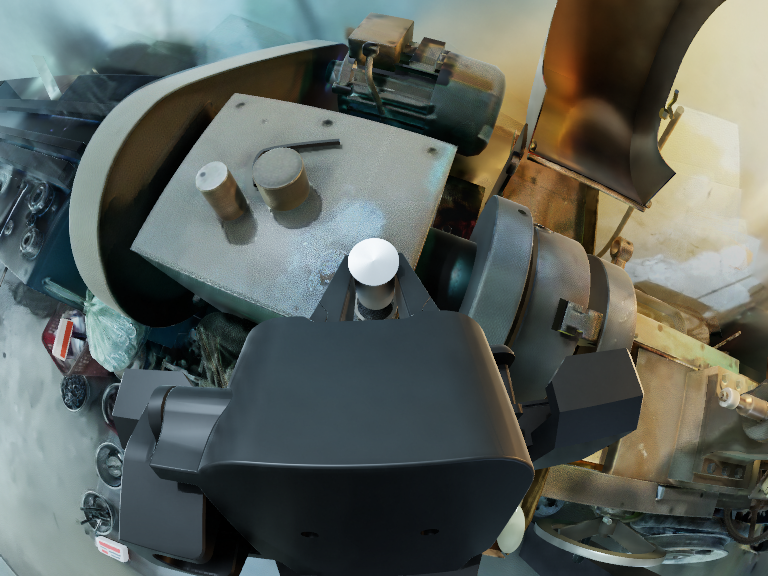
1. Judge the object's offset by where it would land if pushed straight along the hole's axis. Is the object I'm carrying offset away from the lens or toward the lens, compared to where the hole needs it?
It's offset away from the lens.
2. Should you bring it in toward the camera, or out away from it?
In toward the camera
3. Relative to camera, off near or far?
Far
